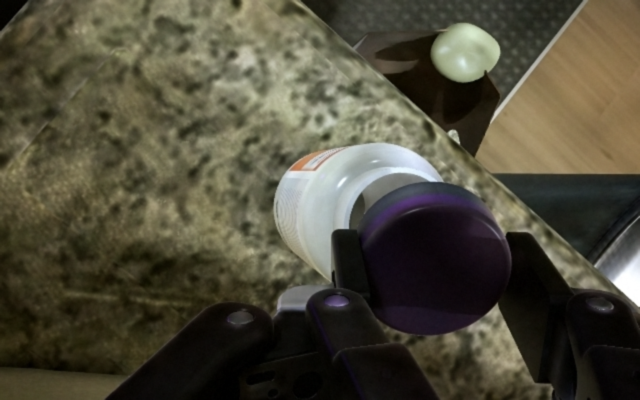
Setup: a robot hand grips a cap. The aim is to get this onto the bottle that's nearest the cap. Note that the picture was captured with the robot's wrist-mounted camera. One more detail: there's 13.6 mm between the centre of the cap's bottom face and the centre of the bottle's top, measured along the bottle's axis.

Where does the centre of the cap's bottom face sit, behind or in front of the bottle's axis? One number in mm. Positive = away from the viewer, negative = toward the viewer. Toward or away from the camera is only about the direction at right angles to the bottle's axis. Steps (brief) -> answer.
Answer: Leading end at (425, 247), bottle at (401, 226)
Gap along the axis ≈ 13.6 mm
Pushed straight on, it lands at (408, 242)
Its miss has a component of 11.4 px away from the viewer
Scale that way ≈ 3.31 px/mm
Offset = 11.4 / 3.31 = 3.4 mm
Answer: 3.4
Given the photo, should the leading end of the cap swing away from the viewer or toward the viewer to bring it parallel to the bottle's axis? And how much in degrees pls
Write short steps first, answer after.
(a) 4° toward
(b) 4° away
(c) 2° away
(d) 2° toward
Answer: Leading end at (425, 247)
10 mm back along its center line: (431, 267)
If it were straight, that would be at (438, 252)
The difference has a component of 1.1 px toward the viewer
At about 3.72 px/mm, that's 1.1 / 3.72 = 0.3 mm
Its tail end leans asin(0.3 / 10) = 2° that way, so its leading end points away from the viewer
Answer: d
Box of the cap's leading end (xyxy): [351, 180, 498, 308]
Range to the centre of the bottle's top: 18.8 cm
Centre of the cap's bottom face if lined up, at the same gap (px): (417, 230)
